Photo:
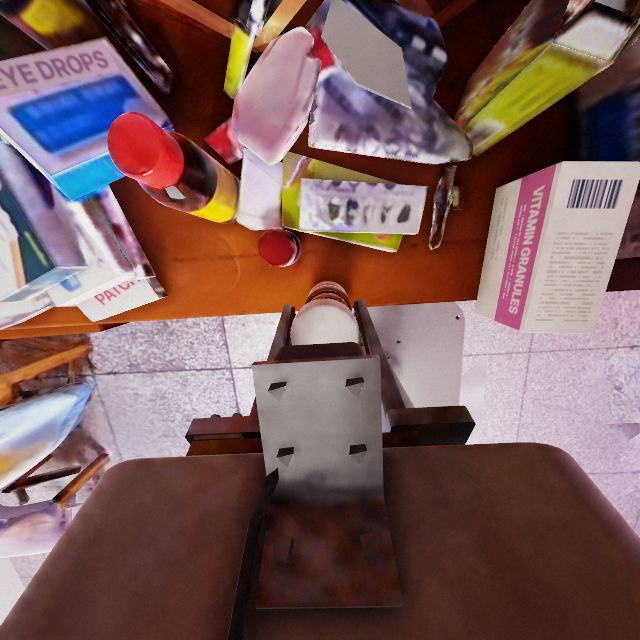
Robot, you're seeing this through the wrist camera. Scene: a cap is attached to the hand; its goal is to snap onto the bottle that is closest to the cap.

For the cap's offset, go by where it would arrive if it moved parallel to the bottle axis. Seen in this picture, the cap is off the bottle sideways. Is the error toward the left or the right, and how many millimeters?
Toward the left, 1.6 mm
